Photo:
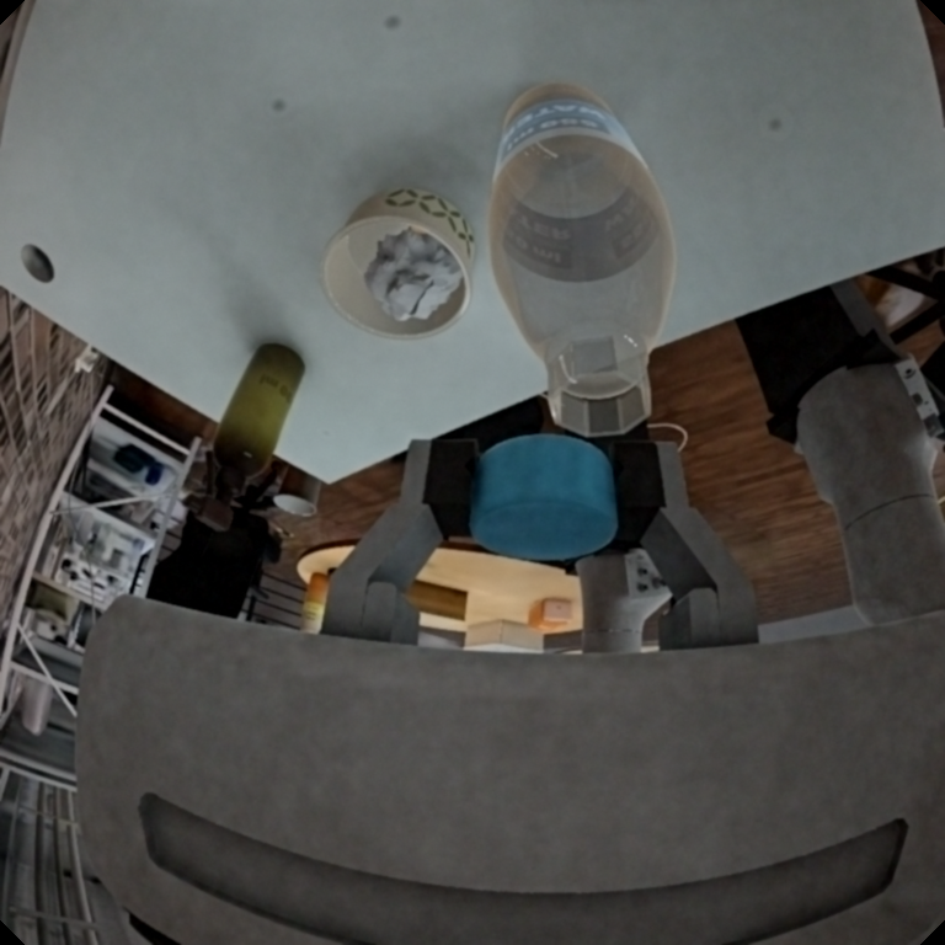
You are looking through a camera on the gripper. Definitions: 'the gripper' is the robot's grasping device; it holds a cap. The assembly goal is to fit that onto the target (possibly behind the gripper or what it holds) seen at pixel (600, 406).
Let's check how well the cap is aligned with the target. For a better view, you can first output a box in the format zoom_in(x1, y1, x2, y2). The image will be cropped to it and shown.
zoom_in(350, 250, 700, 600)
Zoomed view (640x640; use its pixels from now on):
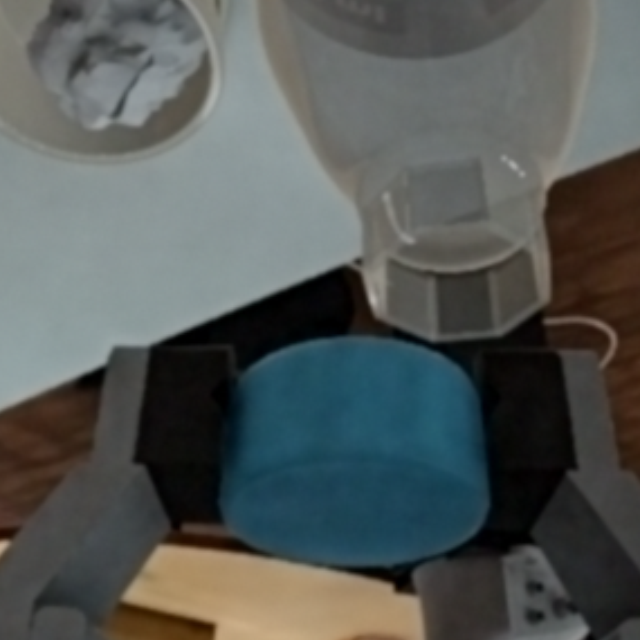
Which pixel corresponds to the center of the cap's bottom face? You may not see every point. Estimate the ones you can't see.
(354, 409)
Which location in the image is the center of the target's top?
(458, 286)
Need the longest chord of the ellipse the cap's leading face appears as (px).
252
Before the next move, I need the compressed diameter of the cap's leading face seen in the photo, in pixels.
136
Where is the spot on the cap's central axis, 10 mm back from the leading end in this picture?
(354, 482)
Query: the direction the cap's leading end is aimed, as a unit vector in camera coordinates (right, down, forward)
[0.08, -0.85, 0.53]
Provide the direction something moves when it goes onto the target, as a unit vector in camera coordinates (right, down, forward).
[0.10, -0.86, 0.49]
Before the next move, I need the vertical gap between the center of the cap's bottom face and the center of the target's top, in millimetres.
16
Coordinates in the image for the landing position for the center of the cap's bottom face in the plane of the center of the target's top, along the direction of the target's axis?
(356, 302)
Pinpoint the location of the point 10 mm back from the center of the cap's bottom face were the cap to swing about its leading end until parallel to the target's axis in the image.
(351, 483)
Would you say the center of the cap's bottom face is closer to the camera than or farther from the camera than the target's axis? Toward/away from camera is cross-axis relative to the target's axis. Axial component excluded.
farther
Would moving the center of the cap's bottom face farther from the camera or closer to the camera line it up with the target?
closer
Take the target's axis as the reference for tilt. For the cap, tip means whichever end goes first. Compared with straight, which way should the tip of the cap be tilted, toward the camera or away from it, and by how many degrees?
Toward the camera, 2°
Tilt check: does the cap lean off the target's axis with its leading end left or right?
left
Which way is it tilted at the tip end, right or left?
left
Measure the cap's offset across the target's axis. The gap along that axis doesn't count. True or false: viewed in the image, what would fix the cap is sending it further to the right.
True
